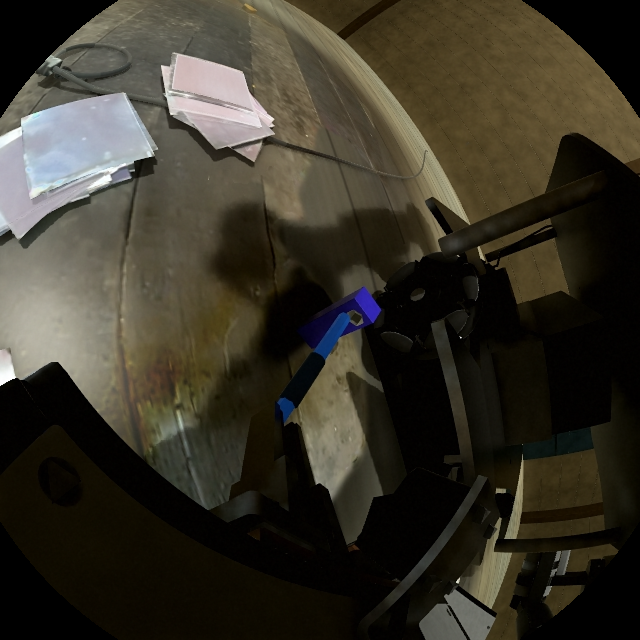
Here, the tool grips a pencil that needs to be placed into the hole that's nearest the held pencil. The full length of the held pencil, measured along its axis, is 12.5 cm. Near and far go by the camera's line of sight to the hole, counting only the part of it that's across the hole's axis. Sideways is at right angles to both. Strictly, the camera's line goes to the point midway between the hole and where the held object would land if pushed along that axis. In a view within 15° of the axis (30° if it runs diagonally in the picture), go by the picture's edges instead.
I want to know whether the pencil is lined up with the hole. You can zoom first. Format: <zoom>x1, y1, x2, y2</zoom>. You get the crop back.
<zoom>300, 250, 410, 360</zoom>
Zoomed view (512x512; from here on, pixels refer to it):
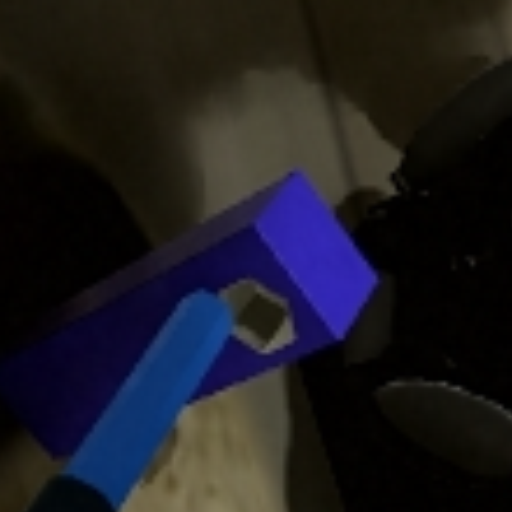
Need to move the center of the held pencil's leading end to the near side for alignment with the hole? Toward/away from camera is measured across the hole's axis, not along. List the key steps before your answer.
Leading end at [208, 313], hole at [256, 316]
Gap along the axis ≈ 17.4 mm
Pushed straight in, it lands at [251, 257]
Its miss has a component of 44.1 px to the near side
Scale that way ≈ 4.36 px/mm
Offset = 44.1 / 4.36 = 10.1 mm
Final answer: no
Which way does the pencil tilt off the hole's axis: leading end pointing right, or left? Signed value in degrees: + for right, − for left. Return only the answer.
-4
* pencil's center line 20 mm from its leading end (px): [156, 392]
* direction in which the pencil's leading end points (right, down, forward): [0.45, -0.59, 0.67]
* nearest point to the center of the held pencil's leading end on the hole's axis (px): [213, 373]
